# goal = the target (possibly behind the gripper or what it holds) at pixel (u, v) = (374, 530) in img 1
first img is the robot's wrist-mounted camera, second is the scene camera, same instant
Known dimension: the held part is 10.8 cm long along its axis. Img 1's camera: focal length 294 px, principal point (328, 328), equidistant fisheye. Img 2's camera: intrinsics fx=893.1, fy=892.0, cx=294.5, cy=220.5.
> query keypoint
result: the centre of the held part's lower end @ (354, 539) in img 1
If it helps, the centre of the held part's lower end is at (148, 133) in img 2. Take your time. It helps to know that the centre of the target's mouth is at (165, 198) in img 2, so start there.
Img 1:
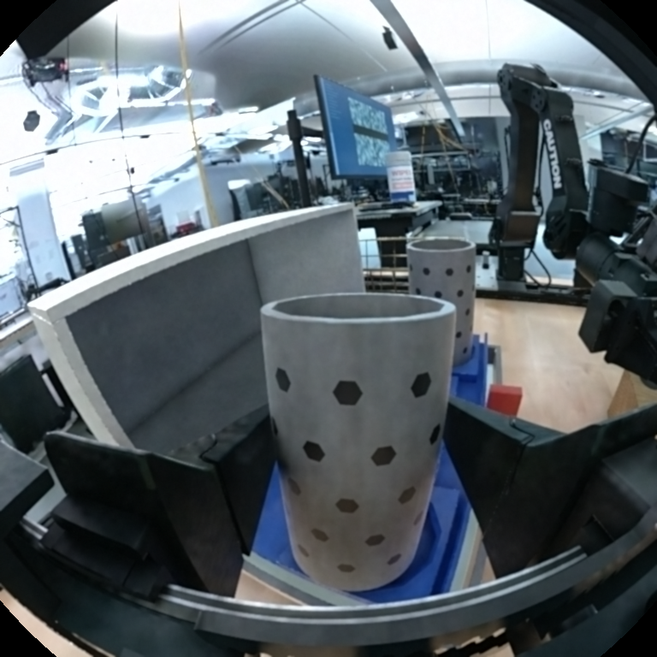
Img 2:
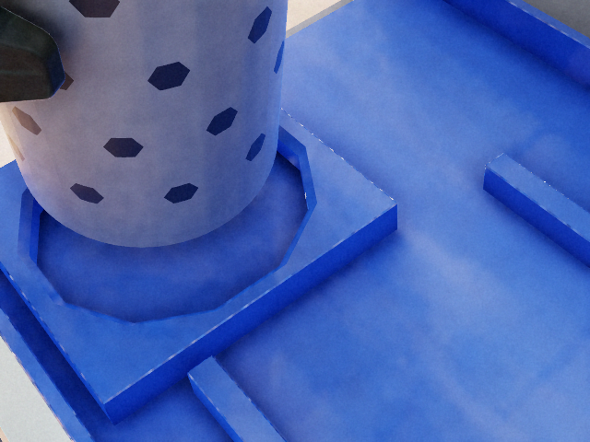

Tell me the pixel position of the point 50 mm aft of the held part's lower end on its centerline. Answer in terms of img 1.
(357, 461)

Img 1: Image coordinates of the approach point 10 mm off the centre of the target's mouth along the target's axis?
(373, 522)

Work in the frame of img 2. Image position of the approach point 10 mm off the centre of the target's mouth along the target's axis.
(155, 167)

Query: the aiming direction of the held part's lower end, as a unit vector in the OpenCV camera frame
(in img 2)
[-0.06, 0.48, 0.88]

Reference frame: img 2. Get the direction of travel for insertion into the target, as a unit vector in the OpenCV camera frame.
[0.10, 0.65, 0.76]

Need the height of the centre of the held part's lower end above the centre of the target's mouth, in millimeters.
9.1 mm

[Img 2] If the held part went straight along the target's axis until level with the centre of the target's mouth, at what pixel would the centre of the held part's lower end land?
(157, 161)

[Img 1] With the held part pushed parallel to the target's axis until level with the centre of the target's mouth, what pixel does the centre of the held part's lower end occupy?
(356, 546)

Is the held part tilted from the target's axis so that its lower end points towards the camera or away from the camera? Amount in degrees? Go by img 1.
Towards, 13 degrees

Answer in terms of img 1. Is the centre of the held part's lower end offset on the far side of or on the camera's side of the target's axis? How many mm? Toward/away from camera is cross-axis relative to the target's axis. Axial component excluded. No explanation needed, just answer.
Camera's side, 7.1 mm

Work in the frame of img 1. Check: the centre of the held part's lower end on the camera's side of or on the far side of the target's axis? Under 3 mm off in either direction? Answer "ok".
Camera's side

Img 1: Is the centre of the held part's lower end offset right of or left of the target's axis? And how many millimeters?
Left, 10.0 mm

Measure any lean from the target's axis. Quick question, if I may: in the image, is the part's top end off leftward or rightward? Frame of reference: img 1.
It is off 8° rightward.
